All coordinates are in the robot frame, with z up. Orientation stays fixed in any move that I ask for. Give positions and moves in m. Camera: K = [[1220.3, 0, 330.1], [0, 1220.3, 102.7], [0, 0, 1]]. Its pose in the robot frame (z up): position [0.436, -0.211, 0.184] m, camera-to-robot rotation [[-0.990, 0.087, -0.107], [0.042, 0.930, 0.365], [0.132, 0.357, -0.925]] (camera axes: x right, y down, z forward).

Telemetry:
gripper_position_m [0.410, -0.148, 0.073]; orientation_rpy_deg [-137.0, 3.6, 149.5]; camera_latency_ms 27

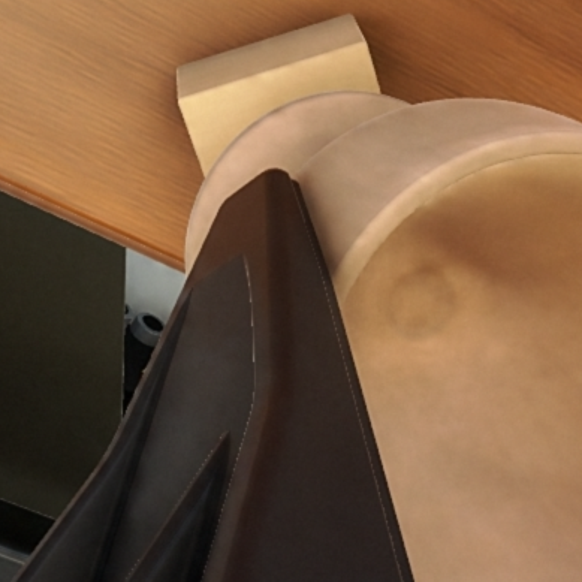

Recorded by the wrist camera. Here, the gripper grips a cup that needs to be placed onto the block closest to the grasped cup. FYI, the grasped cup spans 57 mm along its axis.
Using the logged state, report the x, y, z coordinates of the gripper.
[0.410, -0.148, 0.073]
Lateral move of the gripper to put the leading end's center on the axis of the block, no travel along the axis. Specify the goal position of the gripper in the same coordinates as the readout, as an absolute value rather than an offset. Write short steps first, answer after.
Now at [0.410, -0.148, 0.073]
Move by [0.002, -0.002, 0.000]
x: 0.410 + 0.002 = 0.412
y: -0.148 - 0.002 = -0.150
z: 0.073 + 0.000 = 0.073
Answer: [0.412, -0.150, 0.073]
